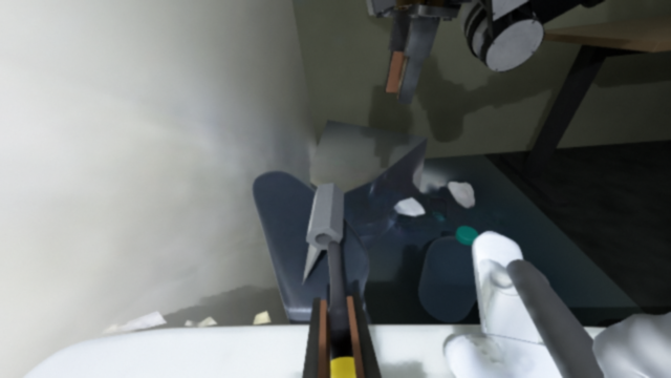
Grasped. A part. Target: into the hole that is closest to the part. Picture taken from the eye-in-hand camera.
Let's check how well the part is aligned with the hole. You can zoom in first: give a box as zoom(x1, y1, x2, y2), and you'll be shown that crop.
zoom(260, 200, 370, 310)
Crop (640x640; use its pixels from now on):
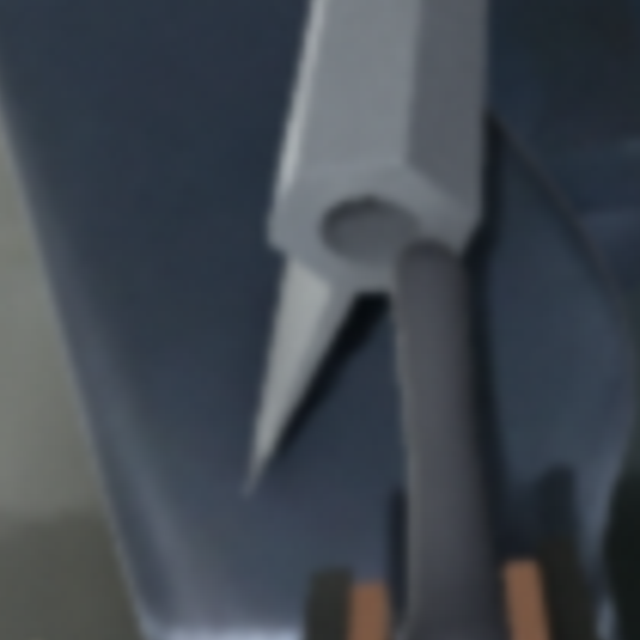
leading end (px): [426, 250]
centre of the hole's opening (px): [371, 232]
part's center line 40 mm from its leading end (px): [453, 574]
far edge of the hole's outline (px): [369, 265]
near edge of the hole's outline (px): [374, 197]
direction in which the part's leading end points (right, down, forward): [-0.07, -0.62, 0.78]
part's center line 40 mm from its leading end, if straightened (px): [403, 573]
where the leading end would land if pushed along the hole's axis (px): [426, 243]
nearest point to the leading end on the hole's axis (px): [371, 239]

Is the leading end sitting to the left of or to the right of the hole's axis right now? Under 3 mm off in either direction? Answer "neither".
right

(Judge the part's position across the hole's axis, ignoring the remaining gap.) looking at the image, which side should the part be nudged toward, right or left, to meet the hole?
left

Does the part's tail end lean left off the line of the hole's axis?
no

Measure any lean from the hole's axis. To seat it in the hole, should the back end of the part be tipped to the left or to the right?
left
